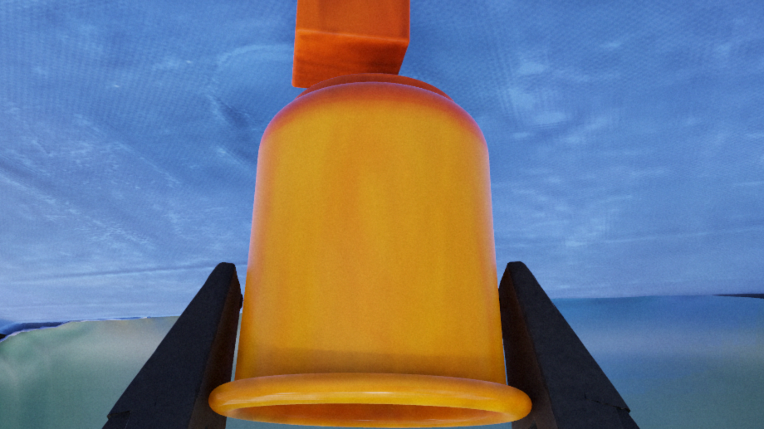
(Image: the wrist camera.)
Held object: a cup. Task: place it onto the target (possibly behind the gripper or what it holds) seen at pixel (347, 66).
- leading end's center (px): (374, 120)
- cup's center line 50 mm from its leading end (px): (370, 344)
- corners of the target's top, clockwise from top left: (294, 29), (411, 41), (391, 98), (290, 88)
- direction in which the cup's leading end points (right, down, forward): [0.02, -0.94, 0.33]
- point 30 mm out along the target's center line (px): (342, 185)
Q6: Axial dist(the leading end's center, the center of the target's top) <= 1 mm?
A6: no
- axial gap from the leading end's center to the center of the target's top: 16.2 mm
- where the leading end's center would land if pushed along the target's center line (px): (375, 57)
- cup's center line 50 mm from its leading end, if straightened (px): (368, 345)
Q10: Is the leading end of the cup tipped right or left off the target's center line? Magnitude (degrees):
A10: 0°
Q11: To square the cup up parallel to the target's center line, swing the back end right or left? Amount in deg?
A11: 0°
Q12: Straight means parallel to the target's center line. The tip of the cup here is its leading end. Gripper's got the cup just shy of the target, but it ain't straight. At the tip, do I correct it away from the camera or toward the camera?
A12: Toward
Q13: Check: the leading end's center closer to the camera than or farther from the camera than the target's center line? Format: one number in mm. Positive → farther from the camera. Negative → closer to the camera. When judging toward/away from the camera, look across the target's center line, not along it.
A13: -4.6
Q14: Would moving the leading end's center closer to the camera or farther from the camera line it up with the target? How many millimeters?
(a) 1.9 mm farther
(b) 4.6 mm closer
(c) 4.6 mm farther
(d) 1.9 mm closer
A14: c
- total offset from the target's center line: 8.0 mm
